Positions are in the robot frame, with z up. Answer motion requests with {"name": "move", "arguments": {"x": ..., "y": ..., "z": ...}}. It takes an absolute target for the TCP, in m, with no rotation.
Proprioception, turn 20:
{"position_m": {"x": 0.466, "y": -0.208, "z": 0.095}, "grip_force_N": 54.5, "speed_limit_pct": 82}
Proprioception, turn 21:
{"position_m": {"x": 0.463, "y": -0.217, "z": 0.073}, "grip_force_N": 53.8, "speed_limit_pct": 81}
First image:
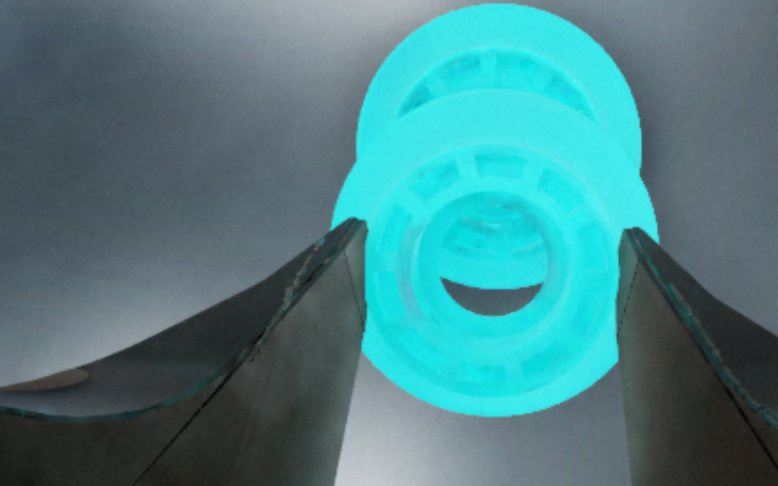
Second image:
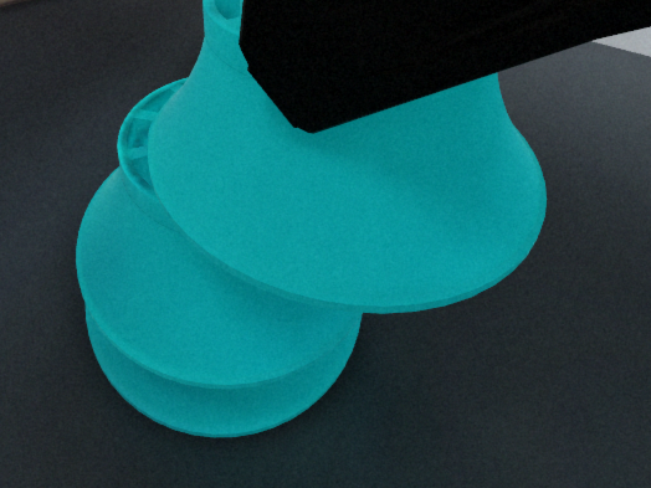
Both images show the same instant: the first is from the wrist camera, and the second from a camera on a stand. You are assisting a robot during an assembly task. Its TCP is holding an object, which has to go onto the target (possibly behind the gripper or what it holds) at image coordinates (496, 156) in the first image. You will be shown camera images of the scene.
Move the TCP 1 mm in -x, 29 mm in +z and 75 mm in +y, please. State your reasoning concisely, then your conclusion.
Now at {"x": 0.463, "y": -0.217, "z": 0.073}
Move by {"x": -0.001, "y": 0.075, "z": 0.029}
x: 0.463 - 0.001 = 0.462
y: -0.217 + 0.075 = -0.142
z: 0.073 + 0.029 = 0.102
Answer: {"name": "move", "arguments": {"x": 0.462, "y": -0.142, "z": 0.102}}
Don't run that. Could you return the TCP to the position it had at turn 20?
{"name": "move", "arguments": {"x": 0.466, "y": -0.208, "z": 0.095}}
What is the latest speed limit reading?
81%
